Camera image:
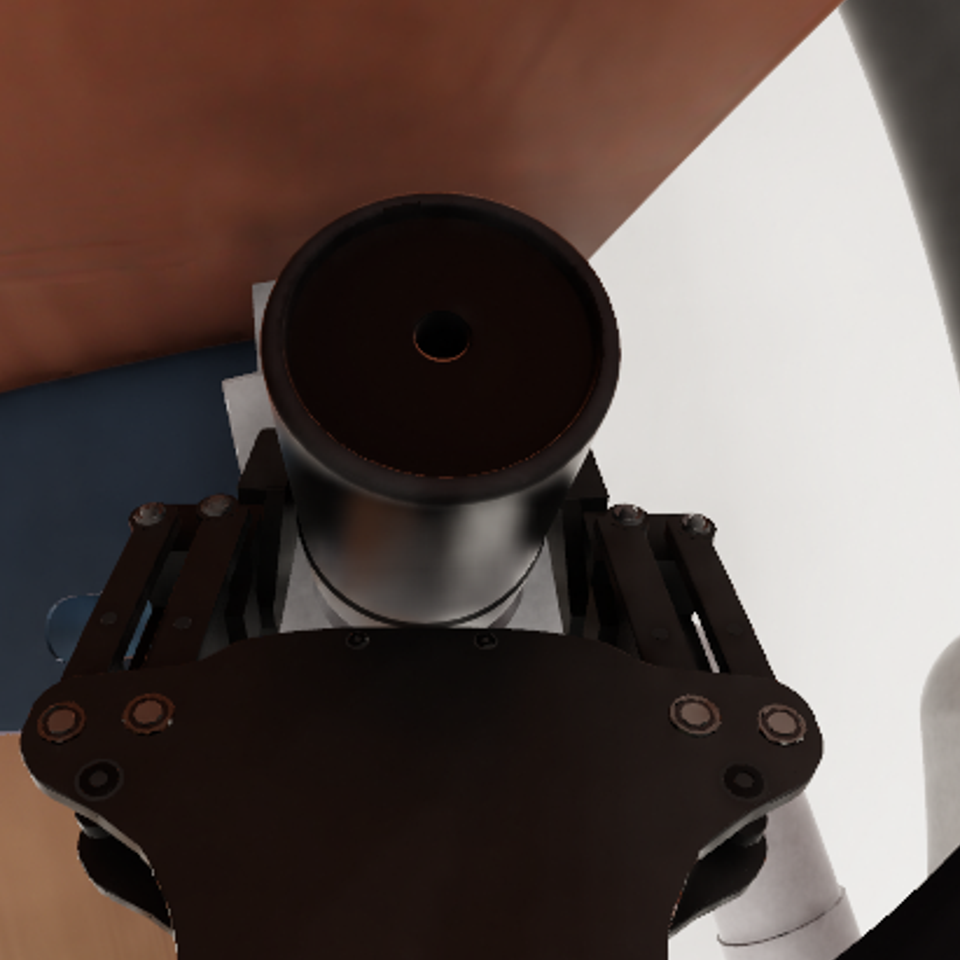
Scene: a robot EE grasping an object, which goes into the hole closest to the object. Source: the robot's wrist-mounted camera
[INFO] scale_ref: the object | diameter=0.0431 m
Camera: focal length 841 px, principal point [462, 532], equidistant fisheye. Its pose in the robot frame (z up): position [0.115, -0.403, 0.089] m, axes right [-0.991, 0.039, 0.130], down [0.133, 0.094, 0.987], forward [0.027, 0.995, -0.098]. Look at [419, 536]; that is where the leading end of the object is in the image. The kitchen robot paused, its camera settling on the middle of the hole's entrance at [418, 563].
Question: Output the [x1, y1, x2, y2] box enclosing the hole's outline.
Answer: [309, 452, 528, 669]

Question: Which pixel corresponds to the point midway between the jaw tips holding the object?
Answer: [423, 471]

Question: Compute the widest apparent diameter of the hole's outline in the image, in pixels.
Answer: 219 px

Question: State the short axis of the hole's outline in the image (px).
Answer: 215 px

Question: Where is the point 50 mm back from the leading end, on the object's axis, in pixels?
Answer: [431, 424]

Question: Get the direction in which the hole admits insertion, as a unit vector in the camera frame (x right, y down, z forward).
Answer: [-0.03, -0.13, 0.99]

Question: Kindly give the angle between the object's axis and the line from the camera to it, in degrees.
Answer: 18°

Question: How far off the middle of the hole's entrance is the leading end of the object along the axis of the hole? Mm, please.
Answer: Hard to tell from nearly end-on: roughly 4 to 22 mm. A side view would help.

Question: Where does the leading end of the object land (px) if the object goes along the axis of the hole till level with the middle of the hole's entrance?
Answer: [420, 530]

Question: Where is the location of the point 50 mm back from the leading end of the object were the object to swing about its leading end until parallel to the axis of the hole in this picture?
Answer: [410, 586]

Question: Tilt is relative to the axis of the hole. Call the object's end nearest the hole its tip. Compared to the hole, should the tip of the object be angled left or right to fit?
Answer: Right.

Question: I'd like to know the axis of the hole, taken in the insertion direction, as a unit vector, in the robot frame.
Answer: [0.04, 0.97, -0.23]

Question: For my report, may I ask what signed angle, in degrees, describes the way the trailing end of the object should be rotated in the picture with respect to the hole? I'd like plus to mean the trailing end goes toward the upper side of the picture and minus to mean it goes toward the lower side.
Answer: -25°

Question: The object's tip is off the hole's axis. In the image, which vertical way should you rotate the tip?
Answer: Up

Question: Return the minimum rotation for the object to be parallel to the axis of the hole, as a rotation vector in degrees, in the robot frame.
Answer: [-24, 2, 6]

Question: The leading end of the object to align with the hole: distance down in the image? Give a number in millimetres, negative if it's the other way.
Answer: 7

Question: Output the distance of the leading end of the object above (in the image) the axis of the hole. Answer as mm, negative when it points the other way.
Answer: 7

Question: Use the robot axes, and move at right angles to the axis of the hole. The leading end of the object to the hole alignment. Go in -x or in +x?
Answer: +x
